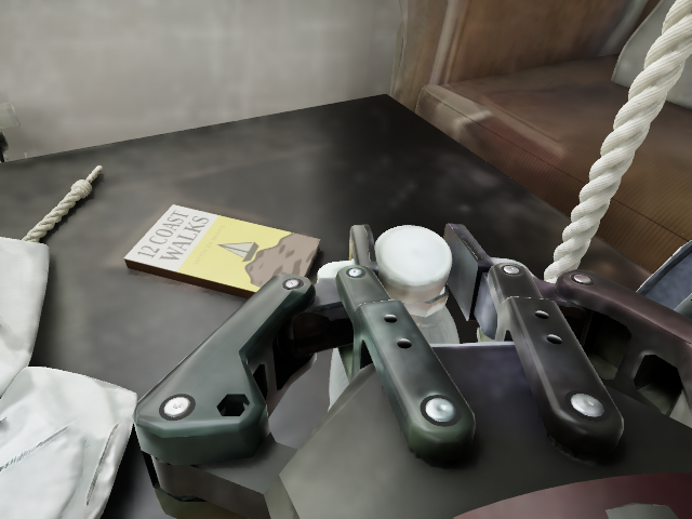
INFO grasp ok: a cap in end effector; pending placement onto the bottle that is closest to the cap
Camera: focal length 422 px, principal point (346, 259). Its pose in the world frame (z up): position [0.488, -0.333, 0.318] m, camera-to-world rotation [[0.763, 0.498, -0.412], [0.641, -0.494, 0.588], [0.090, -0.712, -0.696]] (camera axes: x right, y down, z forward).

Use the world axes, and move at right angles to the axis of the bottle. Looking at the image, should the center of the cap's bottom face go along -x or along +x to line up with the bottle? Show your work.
Move right ≈ 5.2 mm, along [0.93, 0.37, 0.00]
Move farther from the camera ≈ 2.1 mm, along [-0.37, 0.93, 0.00]
x: 5.2 × 0.93 + 2.1 × -0.37 = 4.1 mm
=> +x
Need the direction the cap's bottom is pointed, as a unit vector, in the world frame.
[-0.03, 0.15, -0.99]
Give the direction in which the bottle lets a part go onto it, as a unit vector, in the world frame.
[0.00, 0.00, -1.00]
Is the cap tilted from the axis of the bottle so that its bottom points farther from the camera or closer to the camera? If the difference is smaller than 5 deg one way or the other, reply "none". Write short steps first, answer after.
Bottom at (408, 271)
10 mm back along its center line: (412, 255)
If it were straight, that would be at (413, 253)
The difference has a component of 2.7 px closer to the camera
At about 1.79 px/mm, that's 2.7 / 1.79 = 1.5 mm
Its rear end leans asin(1.5 / 10) = 9° that way, so its bottom points farther from the camera
=> farther
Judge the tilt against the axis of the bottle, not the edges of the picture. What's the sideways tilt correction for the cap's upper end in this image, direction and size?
Right, 2°
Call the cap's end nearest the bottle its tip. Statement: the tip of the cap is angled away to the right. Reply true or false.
true
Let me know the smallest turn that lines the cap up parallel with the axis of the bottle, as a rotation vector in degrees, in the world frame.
[-9, -1, 0]
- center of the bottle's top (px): (420, 280)
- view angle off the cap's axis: 37 deg
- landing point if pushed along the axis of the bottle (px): (406, 279)
